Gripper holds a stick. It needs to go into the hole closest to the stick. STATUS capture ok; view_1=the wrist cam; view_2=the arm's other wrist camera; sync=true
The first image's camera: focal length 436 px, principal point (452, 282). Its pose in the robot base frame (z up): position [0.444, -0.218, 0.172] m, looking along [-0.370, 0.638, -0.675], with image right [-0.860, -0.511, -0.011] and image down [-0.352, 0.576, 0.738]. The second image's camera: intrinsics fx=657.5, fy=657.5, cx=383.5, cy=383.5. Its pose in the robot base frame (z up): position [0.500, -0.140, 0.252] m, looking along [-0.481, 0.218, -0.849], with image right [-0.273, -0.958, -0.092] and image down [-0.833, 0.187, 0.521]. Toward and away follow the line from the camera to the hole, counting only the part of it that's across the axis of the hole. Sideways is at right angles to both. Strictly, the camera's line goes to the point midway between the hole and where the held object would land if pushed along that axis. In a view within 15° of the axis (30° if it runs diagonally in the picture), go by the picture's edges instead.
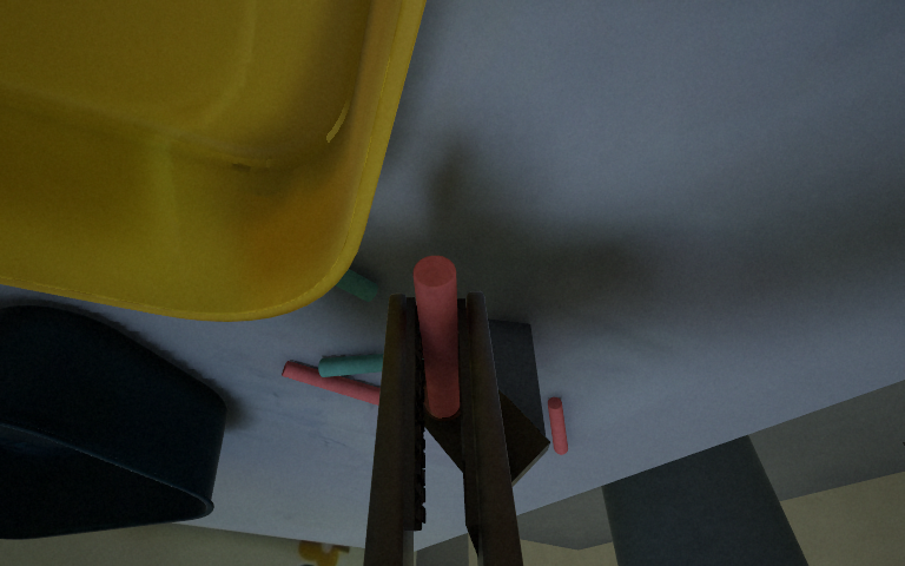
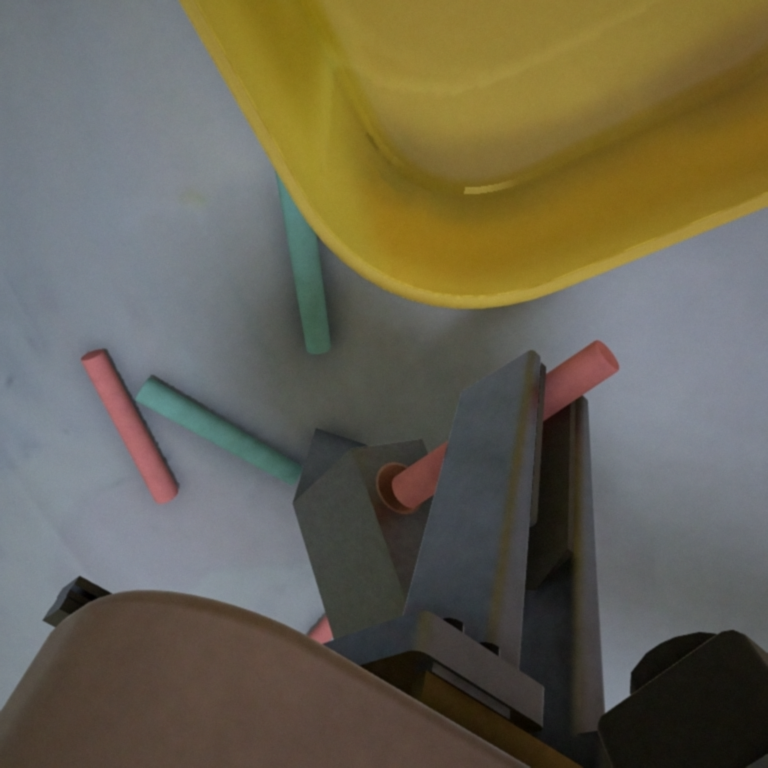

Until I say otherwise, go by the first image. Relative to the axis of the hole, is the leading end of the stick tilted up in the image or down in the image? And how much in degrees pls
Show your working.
Leading end at (444, 402)
50 mm back along its center line: (438, 327)
If it were straight, that would be at (405, 369)
The difference has a component of 42.9 px up in the image
At about 3.93 px/mm, that's 42.9 / 3.93 = 10.9 mm
Its rear end leans asin(10.9 / 50) = 13° that way, so its leading end points down in the image
So: 13 deg down

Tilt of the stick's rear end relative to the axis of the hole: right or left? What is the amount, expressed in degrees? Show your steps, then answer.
Leading end at (444, 402)
50 mm back along its center line: (438, 327)
If it were straight, that would be at (405, 369)
The difference has a component of 30.9 px right
At about 3.93 px/mm, that's 30.9 / 3.93 = 7.9 mm
Its rear end leans asin(7.9 / 50) = 9° that way, so its leading end points left
So: 9 deg right

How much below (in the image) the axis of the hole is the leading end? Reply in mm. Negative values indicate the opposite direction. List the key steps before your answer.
Leading end at (444, 402), hole at (444, 396)
Gap along the axis ≈ 2.9 mm
Pushed straight in, it lands at (446, 403)
Its miss has a component of 7.6 px down in the image
Scale that way ≈ 2.9 px/mm
Offset = 7.6 / 2.9 = 2.6 mm
So: 2.6

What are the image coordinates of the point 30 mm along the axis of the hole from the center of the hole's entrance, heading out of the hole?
(424, 378)

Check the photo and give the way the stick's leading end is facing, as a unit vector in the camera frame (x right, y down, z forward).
[0.01, 0.60, 0.80]

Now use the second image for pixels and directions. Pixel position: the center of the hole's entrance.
(400, 487)

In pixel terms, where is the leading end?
(404, 492)

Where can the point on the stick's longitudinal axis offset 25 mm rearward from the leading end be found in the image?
(464, 451)

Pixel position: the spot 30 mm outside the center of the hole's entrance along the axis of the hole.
(455, 445)

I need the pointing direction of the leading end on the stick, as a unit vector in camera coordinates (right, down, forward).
[-0.66, 0.54, 0.52]

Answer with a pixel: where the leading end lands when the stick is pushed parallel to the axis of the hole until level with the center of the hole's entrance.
(399, 495)

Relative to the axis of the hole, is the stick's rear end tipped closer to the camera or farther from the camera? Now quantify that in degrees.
15 deg farther

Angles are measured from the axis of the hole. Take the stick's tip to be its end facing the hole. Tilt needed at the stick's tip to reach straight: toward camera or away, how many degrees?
Away, 15°
